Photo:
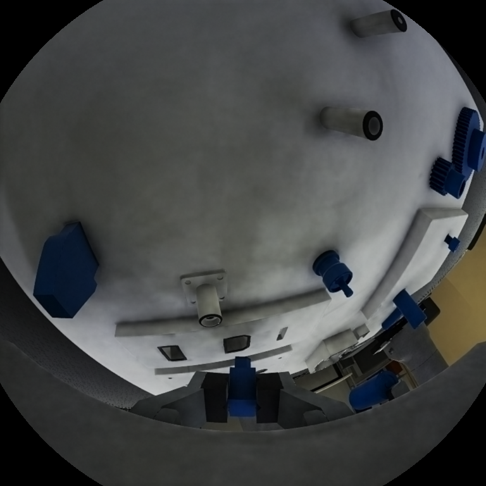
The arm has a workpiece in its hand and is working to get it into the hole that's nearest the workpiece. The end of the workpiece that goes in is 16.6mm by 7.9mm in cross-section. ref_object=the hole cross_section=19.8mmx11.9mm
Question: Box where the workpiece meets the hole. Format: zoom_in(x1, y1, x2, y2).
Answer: zoom_in(200, 300, 330, 430)
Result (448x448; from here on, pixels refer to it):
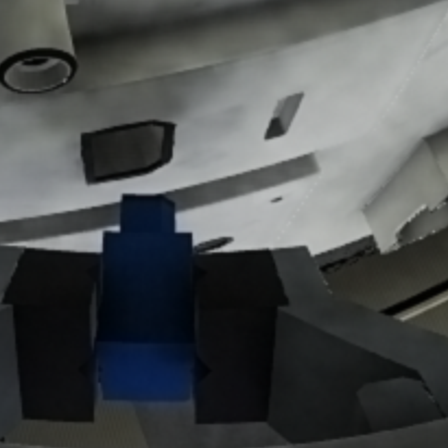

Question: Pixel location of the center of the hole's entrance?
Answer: (128, 153)

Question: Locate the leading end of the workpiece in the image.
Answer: (148, 226)

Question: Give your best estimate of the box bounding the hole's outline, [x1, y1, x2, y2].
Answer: [90, 125, 165, 180]

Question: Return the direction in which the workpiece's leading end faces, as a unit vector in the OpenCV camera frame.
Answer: [0.01, -0.30, 0.96]

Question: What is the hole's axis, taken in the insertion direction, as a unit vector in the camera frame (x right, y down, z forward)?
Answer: [-0.25, -0.58, 0.77]

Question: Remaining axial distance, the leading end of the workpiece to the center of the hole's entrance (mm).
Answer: 13 mm

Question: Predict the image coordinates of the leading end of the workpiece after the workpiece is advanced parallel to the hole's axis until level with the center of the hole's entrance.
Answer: (128, 154)

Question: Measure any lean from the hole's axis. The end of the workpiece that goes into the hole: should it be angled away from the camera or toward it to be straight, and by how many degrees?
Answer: Toward the camera, 21°

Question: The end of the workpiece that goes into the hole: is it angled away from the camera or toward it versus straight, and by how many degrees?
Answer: Away from the camera, 21°

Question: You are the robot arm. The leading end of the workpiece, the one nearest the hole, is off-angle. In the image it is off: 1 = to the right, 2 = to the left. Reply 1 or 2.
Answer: 1

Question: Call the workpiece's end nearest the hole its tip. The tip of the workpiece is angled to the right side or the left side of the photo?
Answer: It is angled to the right side.

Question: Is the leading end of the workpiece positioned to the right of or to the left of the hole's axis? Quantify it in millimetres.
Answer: 0 mm
